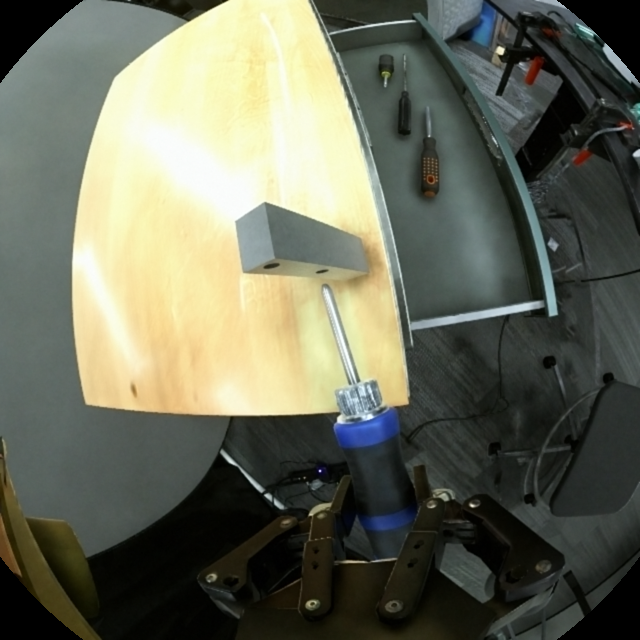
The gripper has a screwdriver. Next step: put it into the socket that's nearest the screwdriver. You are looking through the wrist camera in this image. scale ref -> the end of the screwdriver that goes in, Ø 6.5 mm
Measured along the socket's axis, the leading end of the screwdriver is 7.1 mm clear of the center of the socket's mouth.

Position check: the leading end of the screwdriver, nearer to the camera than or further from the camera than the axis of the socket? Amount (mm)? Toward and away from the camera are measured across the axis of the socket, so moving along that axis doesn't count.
Can't tell exactly from this view: probably between 7.0 mm nearer and 5.0 mm further. I'd look again from closer, or from another side.
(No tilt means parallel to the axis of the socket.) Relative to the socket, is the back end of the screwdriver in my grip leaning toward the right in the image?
Yes
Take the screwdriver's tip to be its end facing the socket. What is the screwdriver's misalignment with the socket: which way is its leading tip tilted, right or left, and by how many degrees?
Left, 4 degrees
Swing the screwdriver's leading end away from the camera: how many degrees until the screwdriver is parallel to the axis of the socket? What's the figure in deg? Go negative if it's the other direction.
-7
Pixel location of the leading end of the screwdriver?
(324, 284)
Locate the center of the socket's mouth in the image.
(322, 271)
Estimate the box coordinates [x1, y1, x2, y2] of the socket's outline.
[315, 269, 328, 273]
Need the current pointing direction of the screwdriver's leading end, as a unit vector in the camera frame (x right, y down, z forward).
[-0.27, -0.95, 0.16]
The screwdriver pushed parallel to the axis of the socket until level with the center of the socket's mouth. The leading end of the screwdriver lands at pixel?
(321, 272)
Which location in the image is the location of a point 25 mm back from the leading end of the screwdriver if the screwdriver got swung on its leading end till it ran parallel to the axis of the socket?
(333, 328)
